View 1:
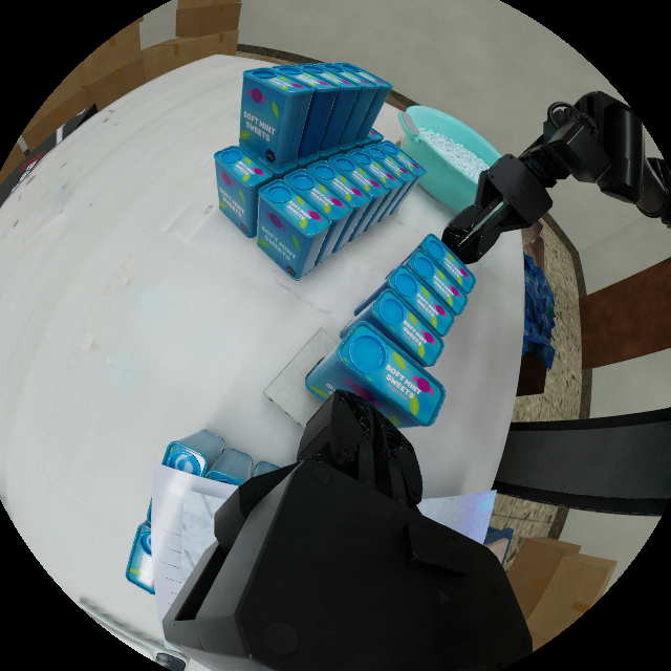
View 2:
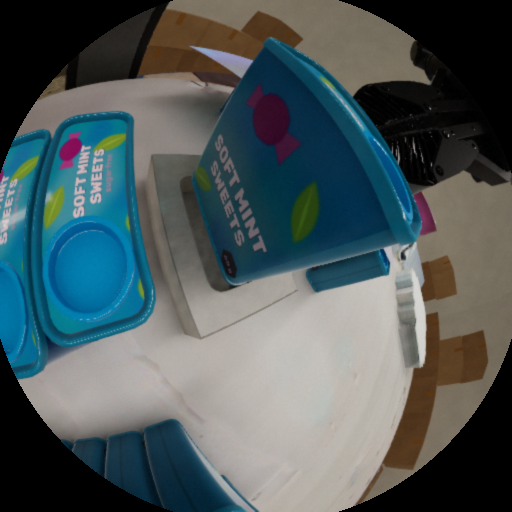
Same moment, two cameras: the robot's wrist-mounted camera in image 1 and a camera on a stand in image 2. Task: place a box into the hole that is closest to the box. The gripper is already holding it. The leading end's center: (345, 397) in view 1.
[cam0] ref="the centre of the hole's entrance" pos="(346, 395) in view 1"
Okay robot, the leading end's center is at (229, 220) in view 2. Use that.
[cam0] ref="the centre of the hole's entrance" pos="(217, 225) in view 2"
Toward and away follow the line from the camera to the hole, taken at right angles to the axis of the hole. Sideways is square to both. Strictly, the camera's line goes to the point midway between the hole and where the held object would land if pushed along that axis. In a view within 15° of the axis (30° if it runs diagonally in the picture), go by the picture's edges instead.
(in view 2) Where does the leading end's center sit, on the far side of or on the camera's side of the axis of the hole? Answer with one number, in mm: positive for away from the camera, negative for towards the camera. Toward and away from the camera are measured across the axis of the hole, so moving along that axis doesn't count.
3.0

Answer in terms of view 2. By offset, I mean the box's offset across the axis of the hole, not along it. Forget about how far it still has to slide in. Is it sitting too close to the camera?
No

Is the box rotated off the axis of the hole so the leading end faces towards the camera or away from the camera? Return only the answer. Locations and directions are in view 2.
Away

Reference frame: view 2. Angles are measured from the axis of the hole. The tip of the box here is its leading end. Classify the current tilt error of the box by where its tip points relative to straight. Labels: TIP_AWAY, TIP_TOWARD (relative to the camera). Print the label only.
TIP_AWAY

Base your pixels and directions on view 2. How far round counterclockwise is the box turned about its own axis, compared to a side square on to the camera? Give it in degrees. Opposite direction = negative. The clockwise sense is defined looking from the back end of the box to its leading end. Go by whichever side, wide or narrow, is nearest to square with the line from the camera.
-30

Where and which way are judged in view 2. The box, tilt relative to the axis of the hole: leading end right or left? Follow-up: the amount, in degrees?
1° right

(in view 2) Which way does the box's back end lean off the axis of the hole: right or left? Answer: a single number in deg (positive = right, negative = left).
-1

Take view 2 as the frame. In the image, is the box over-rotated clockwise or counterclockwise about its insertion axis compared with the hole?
counterclockwise
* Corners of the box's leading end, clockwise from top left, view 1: (322, 358), (385, 407), (368, 435), (301, 385)
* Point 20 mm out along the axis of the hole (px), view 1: (352, 394)
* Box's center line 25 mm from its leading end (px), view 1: (354, 393)
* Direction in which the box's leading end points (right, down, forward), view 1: [-0.31, 0.37, 0.88]
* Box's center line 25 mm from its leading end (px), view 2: (245, 203)
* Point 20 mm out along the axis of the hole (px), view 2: (230, 211)
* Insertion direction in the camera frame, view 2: [-0.56, 0.30, 0.77]
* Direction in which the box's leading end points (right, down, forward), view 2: [-0.49, 0.22, 0.84]
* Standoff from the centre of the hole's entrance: 9.2 mm
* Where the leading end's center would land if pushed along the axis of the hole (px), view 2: (223, 226)
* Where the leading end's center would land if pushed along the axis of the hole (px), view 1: (342, 397)

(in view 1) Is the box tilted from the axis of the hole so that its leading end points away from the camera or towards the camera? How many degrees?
2° towards

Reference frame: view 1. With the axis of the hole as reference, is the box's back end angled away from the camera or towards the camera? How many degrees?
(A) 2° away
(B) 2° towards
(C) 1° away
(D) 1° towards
A
